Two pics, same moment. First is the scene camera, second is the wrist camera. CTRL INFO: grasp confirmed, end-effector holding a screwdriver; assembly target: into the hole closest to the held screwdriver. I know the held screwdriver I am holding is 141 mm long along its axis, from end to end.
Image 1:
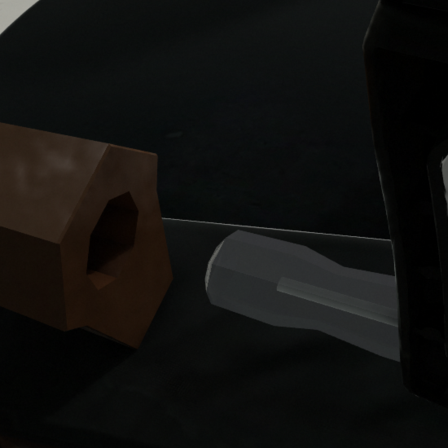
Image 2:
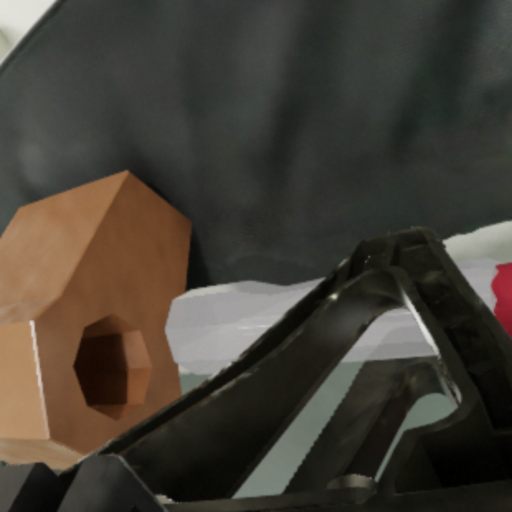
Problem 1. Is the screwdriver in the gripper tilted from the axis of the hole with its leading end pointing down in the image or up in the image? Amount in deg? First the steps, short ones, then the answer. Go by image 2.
Leading end at [186, 332]
50 mm back along its center line: [420, 310]
If it were straight, that would be at [419, 303]
The difference has a component of 6.7 px down in the image
At about 6.21 px/mm, that's 6.7 / 6.21 = 1.1 mm
Its rear end leans asin(1.1 / 50) = 1° that way, so its leading end points up in the image
So: 1° up
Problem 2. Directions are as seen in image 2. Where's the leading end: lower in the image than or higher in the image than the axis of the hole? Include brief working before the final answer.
Leading end at [186, 332], hole at [114, 366]
Gap along the axis ≈ 22.7 mm
Pushed straight in, it lands at [109, 341]
Its miss has a component of 25.7 px up in the image
Scale that way ≈ 4.57 px/mm
Offset = 25.7 / 4.57 = 5.6 mm
So: higher
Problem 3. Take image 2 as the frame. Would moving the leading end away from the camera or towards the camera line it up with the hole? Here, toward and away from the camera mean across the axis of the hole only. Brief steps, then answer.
Image 2: leading end at [186, 332], hole at [114, 366]
Image 1: leading end at [215, 264], hole at [113, 241]
Let g be the gap along the axis, d the offset away from image 2's camera, and s the offset downward in image 2
s ≈ -5.6 mm
In image 2 it looks 14.7 mm out along the axis: 0.68 g + 0.73 d + 0.02 s = 14.7
In image 1 it looks -1.3 mm across the axis (down is positive): 0.99 d + 0.11 s = -1.3
Solving: g = 22.5 mm, d = -0.7 mm
So: away
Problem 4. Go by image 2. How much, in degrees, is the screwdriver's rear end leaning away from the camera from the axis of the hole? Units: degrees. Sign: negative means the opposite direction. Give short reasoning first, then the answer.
Leading end at [186, 332]
50 mm back along its center line: [420, 310]
If it were straight, that would be at [419, 303]
The difference has a component of 1.1 px away from the camera
At about 2.47 px/mm, that's 1.1 / 2.47 = 0.4 mm
Its rear end leans asin(0.4 / 50) = 0° that way
So: 0
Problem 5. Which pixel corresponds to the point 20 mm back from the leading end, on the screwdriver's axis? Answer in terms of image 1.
[309, 292]
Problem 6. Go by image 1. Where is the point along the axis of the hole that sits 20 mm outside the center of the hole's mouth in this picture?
[194, 265]
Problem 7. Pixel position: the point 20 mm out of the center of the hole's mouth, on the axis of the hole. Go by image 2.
[181, 361]
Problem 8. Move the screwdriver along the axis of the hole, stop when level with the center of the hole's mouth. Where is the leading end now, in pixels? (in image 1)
[124, 238]
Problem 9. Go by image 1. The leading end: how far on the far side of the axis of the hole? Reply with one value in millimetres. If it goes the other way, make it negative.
5.5
